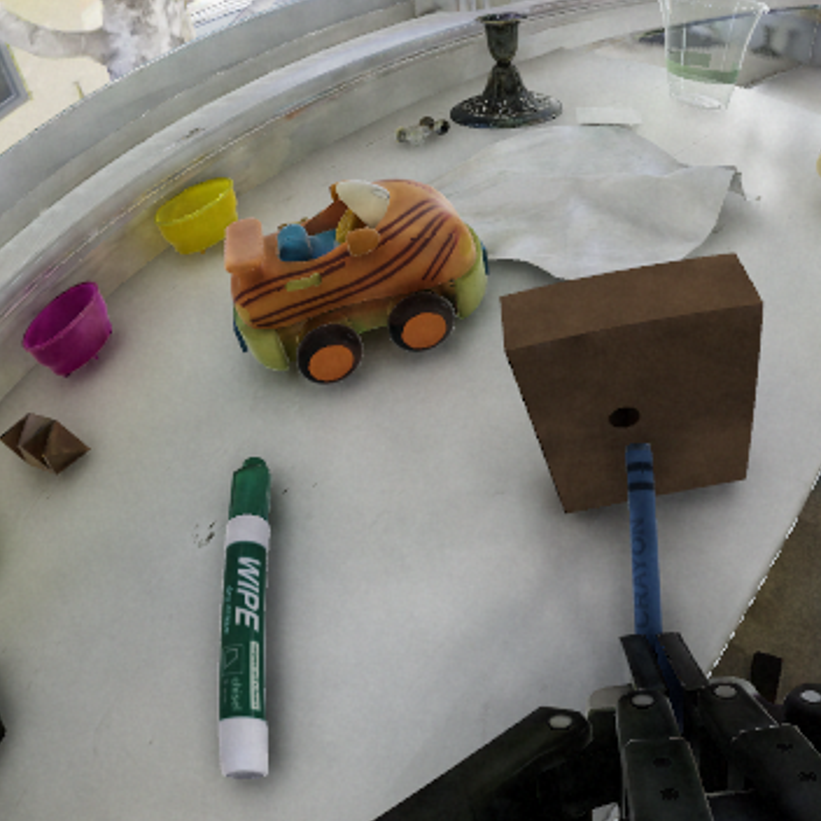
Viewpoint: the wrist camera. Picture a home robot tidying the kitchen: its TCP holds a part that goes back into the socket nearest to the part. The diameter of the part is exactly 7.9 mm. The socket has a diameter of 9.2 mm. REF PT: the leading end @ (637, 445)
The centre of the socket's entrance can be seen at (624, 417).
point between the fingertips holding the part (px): (647, 666)
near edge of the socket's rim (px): (622, 407)
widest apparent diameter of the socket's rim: 32 px
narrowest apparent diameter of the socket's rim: 20 px
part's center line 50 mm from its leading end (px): (647, 615)
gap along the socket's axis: 5 mm
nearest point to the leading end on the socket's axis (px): (627, 430)
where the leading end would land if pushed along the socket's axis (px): (634, 432)
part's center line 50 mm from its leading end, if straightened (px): (672, 598)
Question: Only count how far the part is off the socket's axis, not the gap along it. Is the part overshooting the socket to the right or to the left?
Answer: right
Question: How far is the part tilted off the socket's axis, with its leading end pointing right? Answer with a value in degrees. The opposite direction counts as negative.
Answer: 9
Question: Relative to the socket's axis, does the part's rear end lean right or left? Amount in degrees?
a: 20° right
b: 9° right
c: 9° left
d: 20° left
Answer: c
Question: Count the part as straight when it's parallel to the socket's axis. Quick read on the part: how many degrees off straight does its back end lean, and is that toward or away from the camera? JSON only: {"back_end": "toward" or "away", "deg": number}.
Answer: {"back_end": "away", "deg": 21}
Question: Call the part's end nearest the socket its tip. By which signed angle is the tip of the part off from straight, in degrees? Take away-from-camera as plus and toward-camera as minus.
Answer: -21°
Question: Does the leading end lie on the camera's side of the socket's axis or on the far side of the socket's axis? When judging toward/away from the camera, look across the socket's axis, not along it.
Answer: far side
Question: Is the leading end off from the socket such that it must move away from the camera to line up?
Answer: no
